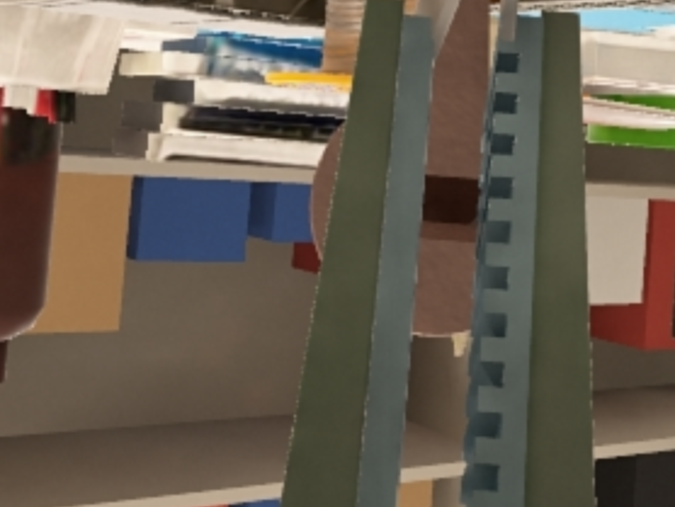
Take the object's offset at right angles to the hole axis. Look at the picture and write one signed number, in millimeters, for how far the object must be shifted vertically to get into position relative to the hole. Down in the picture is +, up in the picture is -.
+2.8 mm

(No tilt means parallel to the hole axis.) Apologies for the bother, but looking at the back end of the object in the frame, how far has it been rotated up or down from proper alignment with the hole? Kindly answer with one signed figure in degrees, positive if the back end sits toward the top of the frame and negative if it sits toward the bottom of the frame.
+16°

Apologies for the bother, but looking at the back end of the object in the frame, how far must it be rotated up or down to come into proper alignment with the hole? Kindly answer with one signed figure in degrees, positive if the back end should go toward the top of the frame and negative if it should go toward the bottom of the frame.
-16°

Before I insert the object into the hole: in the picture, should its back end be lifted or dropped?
Dropped

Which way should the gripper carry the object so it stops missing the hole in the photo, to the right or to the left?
It should carry it to the right.

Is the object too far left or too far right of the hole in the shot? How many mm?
Left, 1.7 mm
